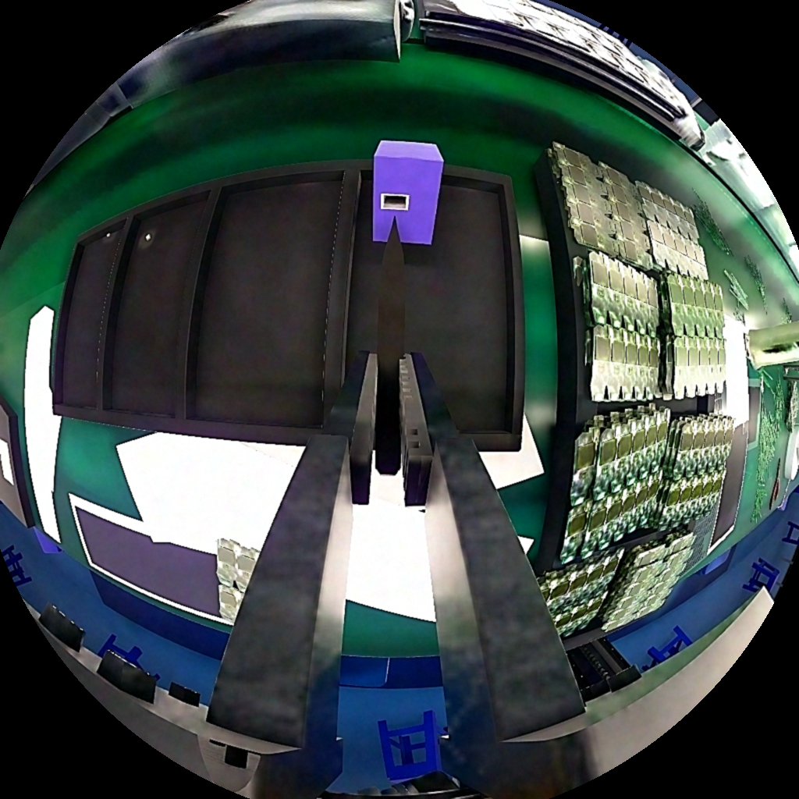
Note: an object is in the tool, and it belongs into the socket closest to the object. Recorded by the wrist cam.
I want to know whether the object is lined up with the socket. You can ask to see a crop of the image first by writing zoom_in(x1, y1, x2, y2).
zoom_in(360, 160, 460, 260)
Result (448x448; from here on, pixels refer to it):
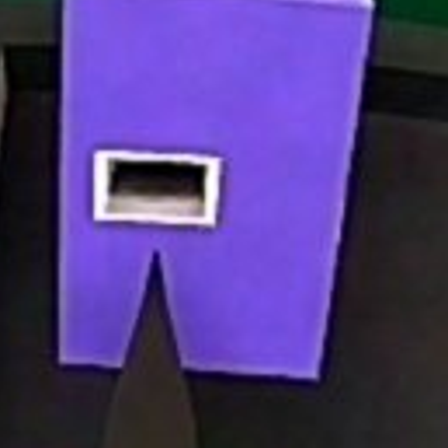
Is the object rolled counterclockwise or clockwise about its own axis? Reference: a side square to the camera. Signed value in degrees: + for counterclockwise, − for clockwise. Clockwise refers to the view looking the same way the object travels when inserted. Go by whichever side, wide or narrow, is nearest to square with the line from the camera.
-0.8
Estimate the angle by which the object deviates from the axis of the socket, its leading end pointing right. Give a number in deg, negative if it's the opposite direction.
-0.6
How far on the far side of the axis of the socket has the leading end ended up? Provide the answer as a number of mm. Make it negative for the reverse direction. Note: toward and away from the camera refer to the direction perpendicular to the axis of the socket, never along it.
+7.5
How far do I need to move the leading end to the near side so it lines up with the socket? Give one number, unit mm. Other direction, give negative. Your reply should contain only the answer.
+7.5
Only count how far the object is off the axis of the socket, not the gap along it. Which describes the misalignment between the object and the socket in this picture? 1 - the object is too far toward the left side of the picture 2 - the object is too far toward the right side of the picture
2
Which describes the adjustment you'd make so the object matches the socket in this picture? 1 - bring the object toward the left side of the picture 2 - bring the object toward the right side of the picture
1
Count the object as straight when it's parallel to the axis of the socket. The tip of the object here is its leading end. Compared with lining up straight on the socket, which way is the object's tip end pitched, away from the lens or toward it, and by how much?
Toward the lens, 5.3°
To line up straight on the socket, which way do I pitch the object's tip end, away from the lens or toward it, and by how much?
Away from the lens, 5.3°
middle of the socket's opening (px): (156, 188)
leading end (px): (156, 256)
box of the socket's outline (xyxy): [105, 158, 207, 218]
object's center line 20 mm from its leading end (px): (150, 353)
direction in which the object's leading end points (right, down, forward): [0.02, -0.91, 0.41]
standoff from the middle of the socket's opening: 2.7 mm
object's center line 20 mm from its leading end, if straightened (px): (149, 337)
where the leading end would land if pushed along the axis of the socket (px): (156, 246)
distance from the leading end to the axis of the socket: 7.5 mm
